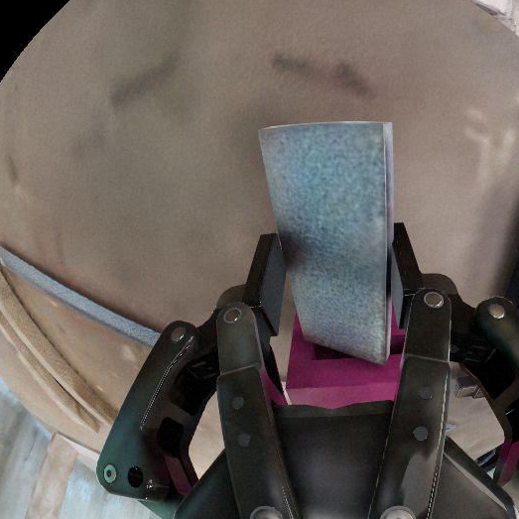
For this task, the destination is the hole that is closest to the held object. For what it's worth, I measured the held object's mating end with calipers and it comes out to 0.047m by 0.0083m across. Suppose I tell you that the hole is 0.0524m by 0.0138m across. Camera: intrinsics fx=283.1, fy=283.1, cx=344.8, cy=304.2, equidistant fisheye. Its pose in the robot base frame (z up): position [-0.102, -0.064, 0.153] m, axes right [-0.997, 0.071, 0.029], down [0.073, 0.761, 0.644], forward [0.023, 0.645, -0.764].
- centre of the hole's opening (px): (360, 347)
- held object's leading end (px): (345, 347)
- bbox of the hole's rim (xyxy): [311, 334, 411, 360]
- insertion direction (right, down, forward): [0.07, 0.76, 0.64]
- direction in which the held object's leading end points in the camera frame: [0.07, 0.76, 0.65]
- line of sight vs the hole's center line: 41 degrees
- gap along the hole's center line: 1.0 mm
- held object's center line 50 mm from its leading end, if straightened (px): (336, 267)
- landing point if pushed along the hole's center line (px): (345, 348)
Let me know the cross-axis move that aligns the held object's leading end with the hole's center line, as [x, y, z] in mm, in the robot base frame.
[-8.0, 0.0, -0.2]
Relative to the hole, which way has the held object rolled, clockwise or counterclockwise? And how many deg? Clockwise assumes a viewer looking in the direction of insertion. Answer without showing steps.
clockwise, 27 degrees
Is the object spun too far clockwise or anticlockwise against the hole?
clockwise
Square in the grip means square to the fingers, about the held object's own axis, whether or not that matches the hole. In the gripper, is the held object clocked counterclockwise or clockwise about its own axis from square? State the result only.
clockwise
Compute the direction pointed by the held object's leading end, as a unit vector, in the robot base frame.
[0.00, 1.00, 0.00]
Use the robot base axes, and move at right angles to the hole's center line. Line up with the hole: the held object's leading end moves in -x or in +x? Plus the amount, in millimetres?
-x, 8.0 mm
